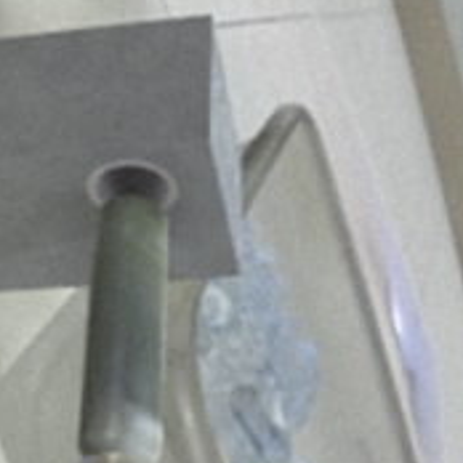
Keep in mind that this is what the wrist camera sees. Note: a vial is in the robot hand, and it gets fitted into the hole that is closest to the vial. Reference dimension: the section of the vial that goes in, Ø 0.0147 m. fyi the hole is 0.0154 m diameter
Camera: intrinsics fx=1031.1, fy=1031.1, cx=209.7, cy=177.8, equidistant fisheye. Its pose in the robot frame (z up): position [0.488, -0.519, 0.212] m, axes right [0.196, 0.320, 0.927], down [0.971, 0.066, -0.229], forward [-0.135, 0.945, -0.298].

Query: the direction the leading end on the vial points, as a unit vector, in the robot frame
[-0.82, 0.57, -0.02]

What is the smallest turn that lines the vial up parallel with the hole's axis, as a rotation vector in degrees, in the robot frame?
[1, 1, 1]

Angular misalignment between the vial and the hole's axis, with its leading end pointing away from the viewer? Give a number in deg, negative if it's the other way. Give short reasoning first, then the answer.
If it were straight, the vial would be seen about 53° from end-on
It's seen about 51° from end-on
Its back end leans 53 - 51 = 2° toward the viewer, so its leading end points away from the viewer
Answer: 2

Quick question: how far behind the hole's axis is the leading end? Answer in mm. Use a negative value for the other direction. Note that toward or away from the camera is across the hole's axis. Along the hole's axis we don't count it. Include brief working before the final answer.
Leading end at [131, 215], hole at [132, 189]
Gap along the axis ≈ 5.0 mm
Pushed straight in, it lands at [133, 196]
Its miss has a component of 6.2 px away from the viewer
Scale that way ≈ 3.06 px/mm
Offset = 6.2 / 3.06 = 2.0 mm
Answer: 2.0

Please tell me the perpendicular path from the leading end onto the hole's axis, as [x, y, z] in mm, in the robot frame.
[-1.1, -1.6, 0.7]
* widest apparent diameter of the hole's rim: 76 px
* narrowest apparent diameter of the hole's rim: 46 px
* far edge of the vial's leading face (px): [130, 237]
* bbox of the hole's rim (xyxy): [94, 165, 170, 212]
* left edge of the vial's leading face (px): [95, 213]
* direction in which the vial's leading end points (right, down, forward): [0.00, -0.75, 0.66]
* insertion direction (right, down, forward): [0.01, -0.77, 0.63]
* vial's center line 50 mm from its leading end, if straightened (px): [115, 443]
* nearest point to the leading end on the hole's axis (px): [130, 209]
